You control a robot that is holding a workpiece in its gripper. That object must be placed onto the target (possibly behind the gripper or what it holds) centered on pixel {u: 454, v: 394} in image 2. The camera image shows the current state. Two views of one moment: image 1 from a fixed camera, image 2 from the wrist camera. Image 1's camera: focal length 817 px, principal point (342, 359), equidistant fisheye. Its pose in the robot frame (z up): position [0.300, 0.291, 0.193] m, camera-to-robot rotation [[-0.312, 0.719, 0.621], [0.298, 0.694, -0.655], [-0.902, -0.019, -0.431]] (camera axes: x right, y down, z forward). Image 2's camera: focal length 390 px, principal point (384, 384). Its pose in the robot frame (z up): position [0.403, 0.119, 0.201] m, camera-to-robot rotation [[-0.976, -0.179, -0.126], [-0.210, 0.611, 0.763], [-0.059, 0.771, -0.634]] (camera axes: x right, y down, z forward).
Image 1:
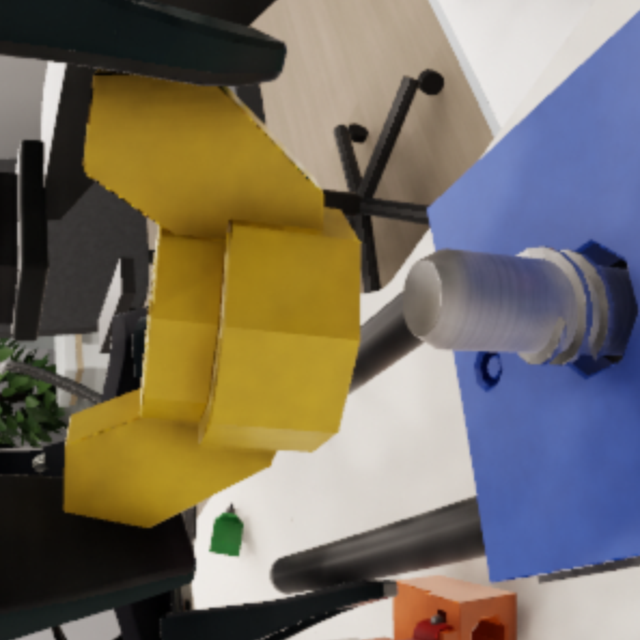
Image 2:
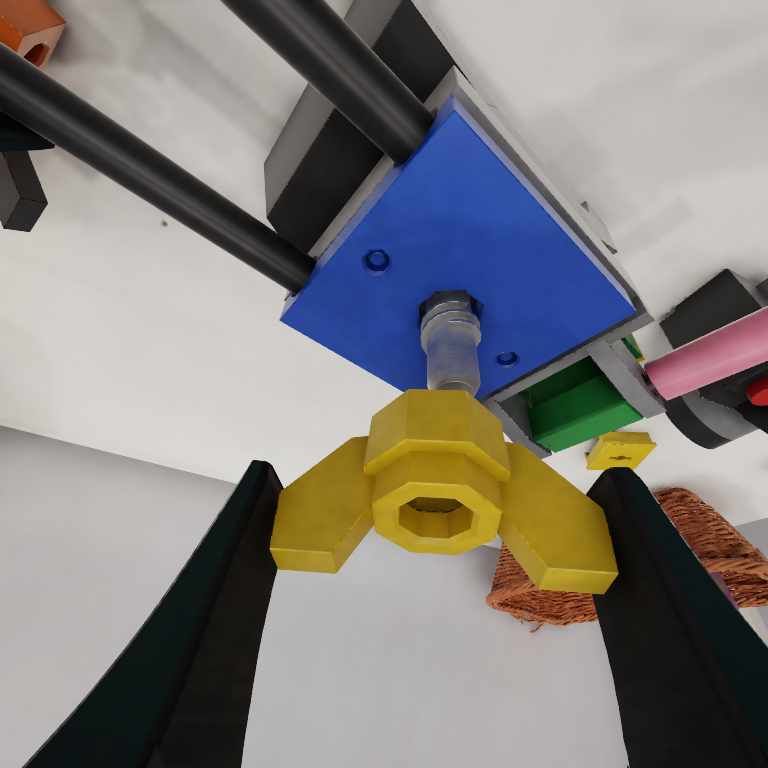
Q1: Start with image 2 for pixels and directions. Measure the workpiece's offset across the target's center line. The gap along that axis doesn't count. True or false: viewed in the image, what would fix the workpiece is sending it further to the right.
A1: True
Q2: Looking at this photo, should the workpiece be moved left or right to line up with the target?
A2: It should be moved right.
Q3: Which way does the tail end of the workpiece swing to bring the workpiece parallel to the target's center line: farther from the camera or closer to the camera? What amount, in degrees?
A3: 12° farther
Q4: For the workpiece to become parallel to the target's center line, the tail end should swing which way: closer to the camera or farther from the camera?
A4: Farther
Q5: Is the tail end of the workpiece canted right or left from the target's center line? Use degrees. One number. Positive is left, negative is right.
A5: 0
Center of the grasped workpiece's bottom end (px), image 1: (330, 332)
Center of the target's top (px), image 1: (420, 297)
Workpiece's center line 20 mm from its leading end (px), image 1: (196, 318)
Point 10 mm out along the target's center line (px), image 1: (363, 293)
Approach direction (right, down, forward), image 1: [0.90, 0.02, 0.43]
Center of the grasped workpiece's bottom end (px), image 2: (434, 435)
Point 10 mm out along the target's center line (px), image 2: (456, 422)
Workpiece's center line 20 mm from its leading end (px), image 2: (434, 496)
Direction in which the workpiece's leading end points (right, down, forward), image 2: [0.09, -0.63, 0.77]
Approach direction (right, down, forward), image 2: [0.06, -0.77, 0.63]
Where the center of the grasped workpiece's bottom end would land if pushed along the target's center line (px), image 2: (433, 395)
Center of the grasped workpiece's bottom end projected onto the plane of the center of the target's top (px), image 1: (411, 335)
